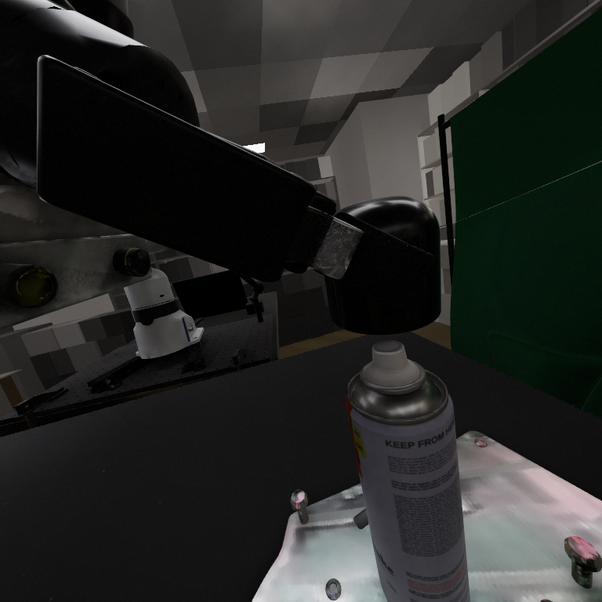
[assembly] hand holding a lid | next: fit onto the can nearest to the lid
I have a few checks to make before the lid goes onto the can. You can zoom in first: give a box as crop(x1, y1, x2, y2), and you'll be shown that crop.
crop(280, 180, 460, 360)
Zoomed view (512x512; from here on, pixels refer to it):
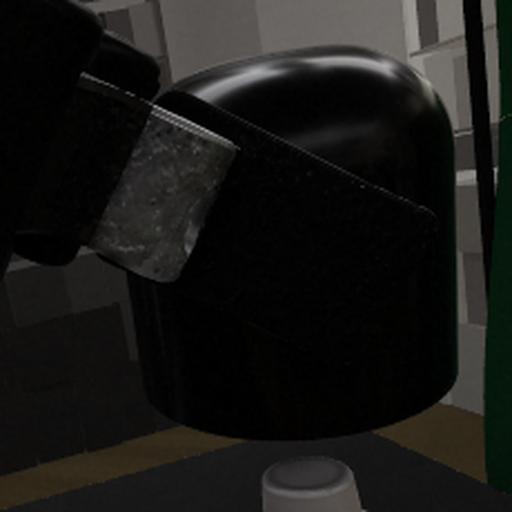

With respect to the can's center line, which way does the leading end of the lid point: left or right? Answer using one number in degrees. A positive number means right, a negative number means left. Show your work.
Leading end at [288, 366]
50 mm back along its center line: [263, 75]
If it were straight, that would be at [247, 80]
The difference has a component of 16.5 px right
At about 6.57 px/mm, that's 16.5 / 6.57 = 2.5 mm
Its upper end leans asin(2.5 / 50) = 3° that way, so its leading end points left
Answer: -3

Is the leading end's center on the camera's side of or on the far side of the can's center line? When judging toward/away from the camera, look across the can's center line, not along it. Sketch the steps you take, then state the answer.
Leading end at [288, 366], can at [305, 472]
Gap along the axis ≈ 18.2 mm
Pushed straight on, it lands at [302, 459]
Its miss has a component of 13.4 px away from the camera
Scale that way ≈ 2.33 px/mm
Offset = 13.4 / 2.33 = 5.8 mm
Answer: far side

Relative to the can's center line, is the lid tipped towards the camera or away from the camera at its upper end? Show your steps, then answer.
If it were straight, the lid would be seen about 73° from end-on
It's seen about 65° from end-on
Its upper end leans 73 - 65 = 8° towards the camera, so its leading end points away from the camera
Answer: towards
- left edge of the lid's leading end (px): [143, 377]
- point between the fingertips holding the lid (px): [349, 259]
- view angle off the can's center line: 65°
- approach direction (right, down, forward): [0.21, 0.96, 0.20]
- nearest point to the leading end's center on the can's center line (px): [291, 375]
